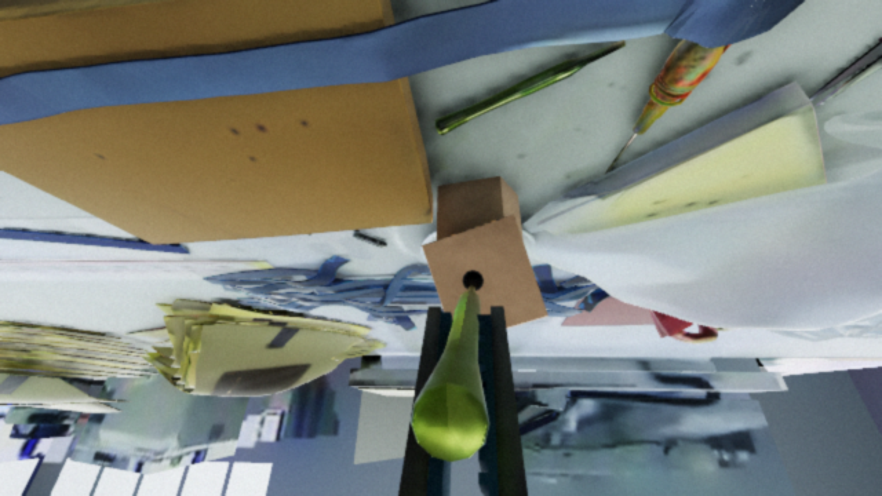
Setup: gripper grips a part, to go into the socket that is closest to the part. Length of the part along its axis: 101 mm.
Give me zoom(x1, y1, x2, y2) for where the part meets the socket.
zoom(400, 220, 540, 360)
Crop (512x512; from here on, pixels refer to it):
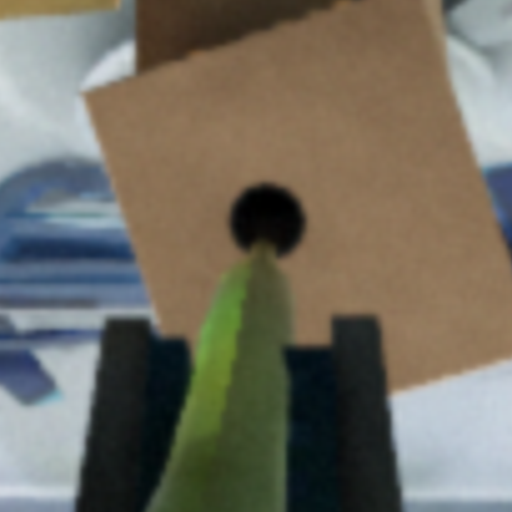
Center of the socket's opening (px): [267, 221]
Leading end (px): [262, 253]
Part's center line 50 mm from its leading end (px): [243, 365]
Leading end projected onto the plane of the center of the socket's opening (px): [265, 222]
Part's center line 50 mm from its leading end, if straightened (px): [250, 362]
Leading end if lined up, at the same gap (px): [264, 252]
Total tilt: 1°
